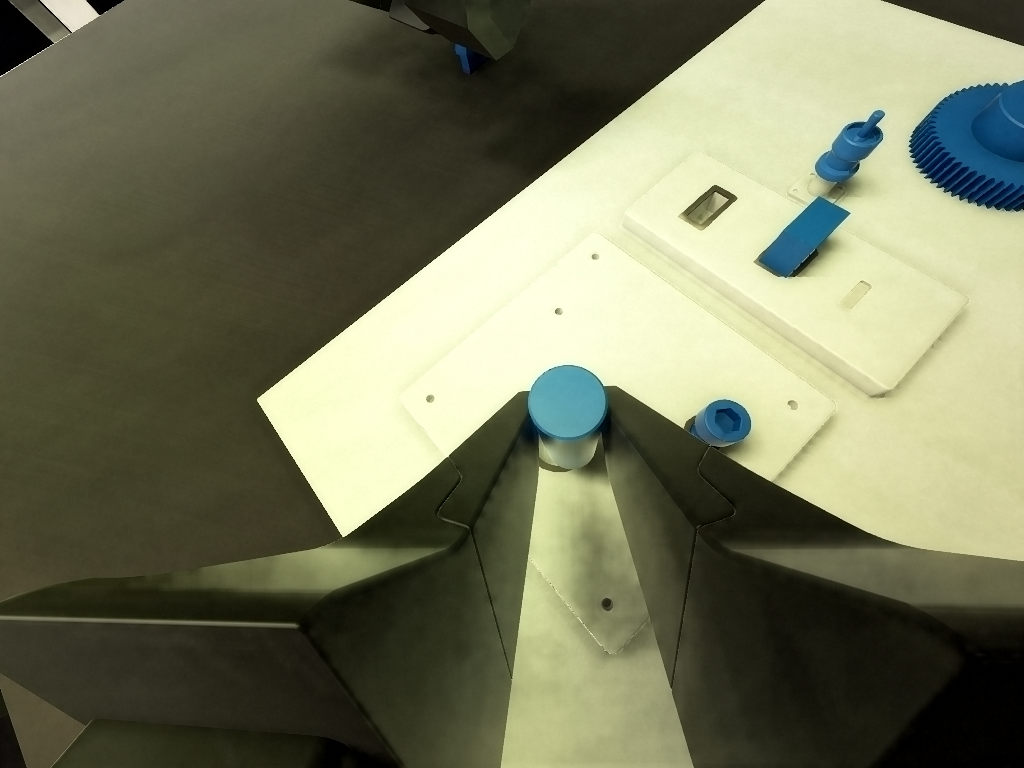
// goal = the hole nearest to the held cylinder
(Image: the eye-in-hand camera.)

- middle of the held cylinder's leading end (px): x=570, y=444
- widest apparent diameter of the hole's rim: 50 px
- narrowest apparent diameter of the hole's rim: 48 px
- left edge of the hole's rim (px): x=533, y=441
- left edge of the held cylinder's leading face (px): x=546, y=445
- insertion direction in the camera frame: [0.11, 0.34, 0.93]
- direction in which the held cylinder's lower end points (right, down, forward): [0.17, 0.34, 0.93]
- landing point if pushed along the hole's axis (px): x=569, y=448
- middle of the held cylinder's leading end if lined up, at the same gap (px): x=557, y=436
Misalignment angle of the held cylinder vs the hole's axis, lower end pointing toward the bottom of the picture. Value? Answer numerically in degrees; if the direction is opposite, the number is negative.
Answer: 0
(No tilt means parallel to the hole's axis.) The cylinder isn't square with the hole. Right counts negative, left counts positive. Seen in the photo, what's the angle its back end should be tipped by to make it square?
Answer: -3°
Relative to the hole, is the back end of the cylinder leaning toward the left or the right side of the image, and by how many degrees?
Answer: Toward the left side, 3 degrees
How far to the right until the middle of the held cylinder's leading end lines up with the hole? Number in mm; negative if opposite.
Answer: -4.1
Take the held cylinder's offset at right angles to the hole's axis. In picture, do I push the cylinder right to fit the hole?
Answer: No
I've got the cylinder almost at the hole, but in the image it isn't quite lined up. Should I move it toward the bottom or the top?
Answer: top
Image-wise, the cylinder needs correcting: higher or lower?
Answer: Higher
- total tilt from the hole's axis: 3 degrees
